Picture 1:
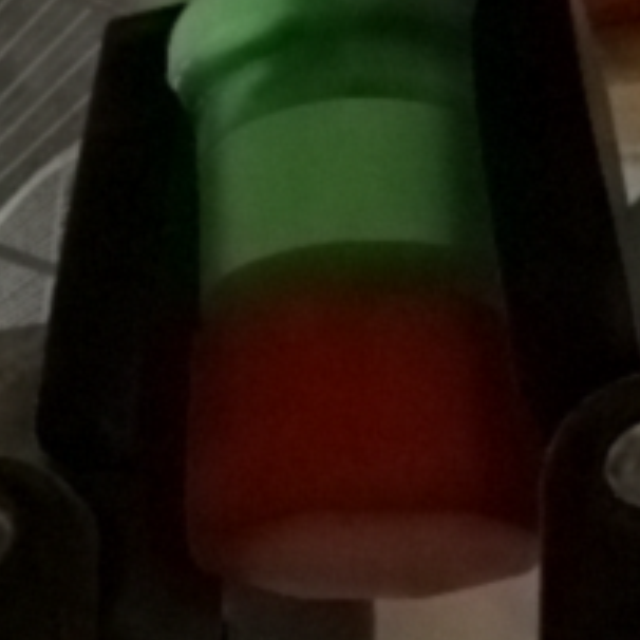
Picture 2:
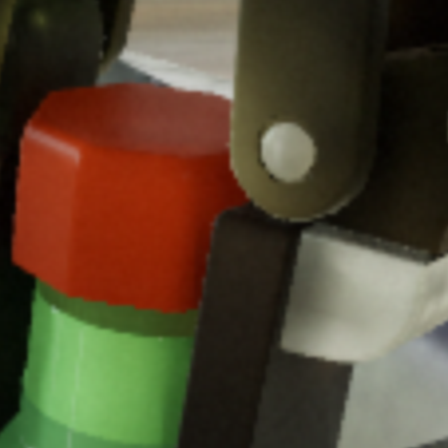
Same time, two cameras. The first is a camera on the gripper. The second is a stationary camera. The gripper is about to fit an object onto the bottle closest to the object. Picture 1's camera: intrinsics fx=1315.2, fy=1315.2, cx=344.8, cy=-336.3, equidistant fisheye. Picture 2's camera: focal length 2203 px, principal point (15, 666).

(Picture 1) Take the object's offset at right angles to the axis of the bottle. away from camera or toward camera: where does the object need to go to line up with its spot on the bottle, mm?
toward camera, 1.8 mm

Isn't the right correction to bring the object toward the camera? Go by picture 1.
Yes
